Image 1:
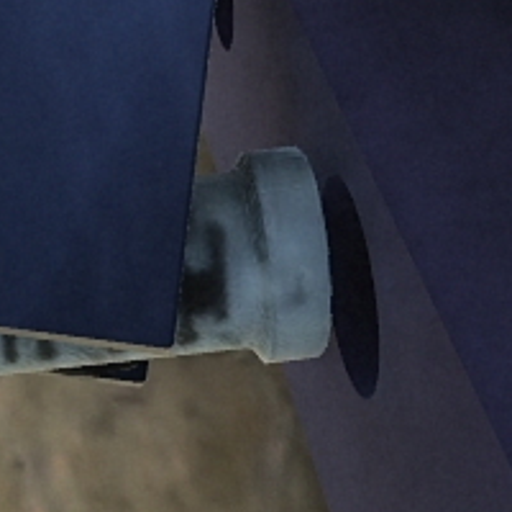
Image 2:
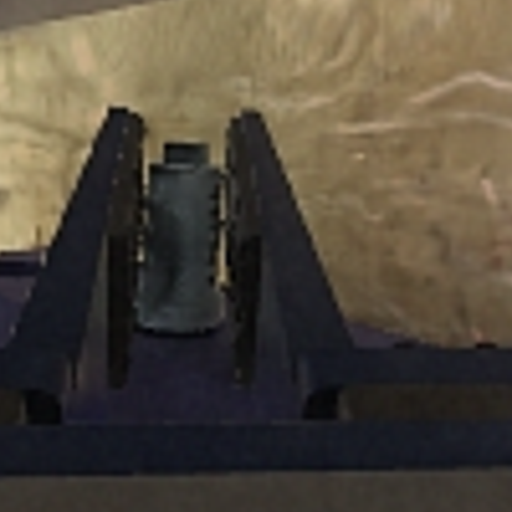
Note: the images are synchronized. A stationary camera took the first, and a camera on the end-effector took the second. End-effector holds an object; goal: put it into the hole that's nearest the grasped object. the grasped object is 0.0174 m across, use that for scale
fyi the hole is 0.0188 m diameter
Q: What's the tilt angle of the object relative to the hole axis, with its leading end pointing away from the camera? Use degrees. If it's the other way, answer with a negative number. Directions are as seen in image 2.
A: +2

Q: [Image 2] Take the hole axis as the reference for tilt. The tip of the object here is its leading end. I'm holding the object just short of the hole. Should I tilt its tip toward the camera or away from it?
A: Toward the camera.

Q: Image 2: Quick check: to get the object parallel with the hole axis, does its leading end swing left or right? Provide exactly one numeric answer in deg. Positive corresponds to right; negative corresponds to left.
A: 0

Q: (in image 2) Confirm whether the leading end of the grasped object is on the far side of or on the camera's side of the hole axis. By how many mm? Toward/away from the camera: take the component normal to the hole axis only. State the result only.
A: camera's side, 3.4 mm

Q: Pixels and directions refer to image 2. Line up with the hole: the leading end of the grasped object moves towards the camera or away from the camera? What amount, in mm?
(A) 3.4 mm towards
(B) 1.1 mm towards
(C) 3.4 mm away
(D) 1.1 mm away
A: C
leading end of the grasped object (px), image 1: (309, 251)
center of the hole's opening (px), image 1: (348, 286)
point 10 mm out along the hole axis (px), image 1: (229, 304)
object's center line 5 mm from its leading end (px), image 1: (249, 258)
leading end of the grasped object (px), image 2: (177, 317)
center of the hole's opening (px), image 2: (176, 325)
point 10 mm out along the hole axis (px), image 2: (179, 275)
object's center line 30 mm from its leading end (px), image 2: (186, 161)
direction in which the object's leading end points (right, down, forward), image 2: [-0.08, 0.98, 0.18]
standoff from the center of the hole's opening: 2.7 mm
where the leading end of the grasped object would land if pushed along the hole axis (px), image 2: (176, 330)
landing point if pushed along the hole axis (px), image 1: (341, 246)

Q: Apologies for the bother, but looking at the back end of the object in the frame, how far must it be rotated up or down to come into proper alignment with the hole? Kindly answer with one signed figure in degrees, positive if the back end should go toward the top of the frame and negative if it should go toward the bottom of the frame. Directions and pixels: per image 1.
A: -2°

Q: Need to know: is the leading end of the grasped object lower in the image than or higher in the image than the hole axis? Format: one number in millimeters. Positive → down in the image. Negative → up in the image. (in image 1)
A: -3.4

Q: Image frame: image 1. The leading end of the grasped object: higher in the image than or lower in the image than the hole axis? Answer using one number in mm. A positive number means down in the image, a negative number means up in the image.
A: -3.4
